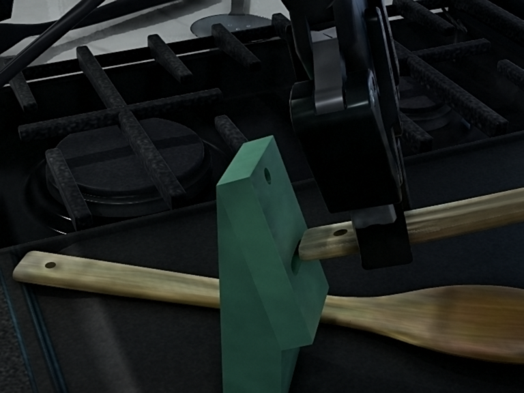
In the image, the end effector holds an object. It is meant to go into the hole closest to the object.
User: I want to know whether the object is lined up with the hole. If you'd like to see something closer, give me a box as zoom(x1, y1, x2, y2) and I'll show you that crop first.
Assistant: zoom(260, 90, 510, 340)
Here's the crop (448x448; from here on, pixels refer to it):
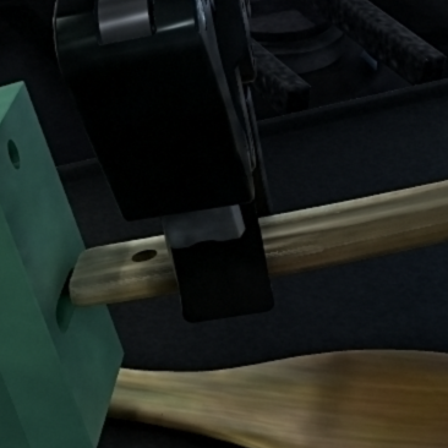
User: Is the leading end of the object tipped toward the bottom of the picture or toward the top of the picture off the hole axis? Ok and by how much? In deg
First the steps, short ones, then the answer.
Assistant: Leading end at (77, 278)
50 mm back along its center line: (277, 233)
If it were straight, that would be at (276, 231)
The difference has a component of 2.2 px toward the bottom of the picture
At about 4.28 px/mm, that's 2.2 / 4.28 = 0.5 mm
Its rear end leans asin(0.5 / 50) = 1° that way, so its leading end points toward the top of the picture
So: Up, 1 deg
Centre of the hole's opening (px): (68, 299)
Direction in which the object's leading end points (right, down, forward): [-0.93, 0.23, 0.30]
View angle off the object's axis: 74 deg
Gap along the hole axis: 2.7 mm
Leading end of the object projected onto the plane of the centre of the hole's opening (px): (66, 281)
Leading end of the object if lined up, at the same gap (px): (78, 296)
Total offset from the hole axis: 4.8 mm
